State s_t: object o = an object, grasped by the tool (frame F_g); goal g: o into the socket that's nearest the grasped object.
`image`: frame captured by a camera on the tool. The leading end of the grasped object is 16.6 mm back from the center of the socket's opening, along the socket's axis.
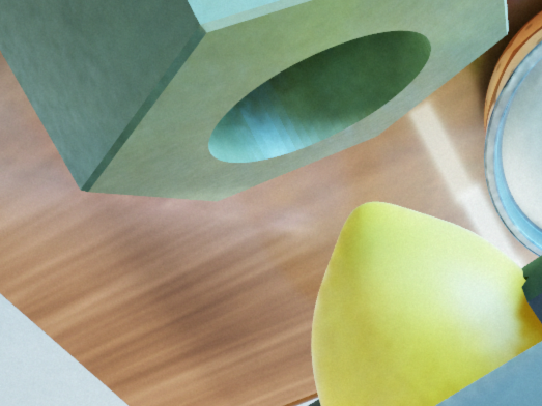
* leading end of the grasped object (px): [361, 205]
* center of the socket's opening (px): [323, 103]
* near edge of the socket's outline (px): [302, 59]
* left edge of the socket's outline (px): [215, 157]
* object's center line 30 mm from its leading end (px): [443, 371]
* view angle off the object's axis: 80°
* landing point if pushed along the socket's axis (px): [312, 109]
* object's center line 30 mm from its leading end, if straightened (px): [446, 368]
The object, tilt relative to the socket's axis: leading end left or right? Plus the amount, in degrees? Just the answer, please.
right, 1°
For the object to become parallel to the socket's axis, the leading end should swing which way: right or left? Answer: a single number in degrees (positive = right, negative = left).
-1
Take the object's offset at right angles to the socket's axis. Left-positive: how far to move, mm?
-2.0 mm
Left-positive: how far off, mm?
2.0 mm
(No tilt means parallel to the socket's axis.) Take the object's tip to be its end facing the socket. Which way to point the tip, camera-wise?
Toward the camera.
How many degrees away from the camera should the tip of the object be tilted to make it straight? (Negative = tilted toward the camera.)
-2°
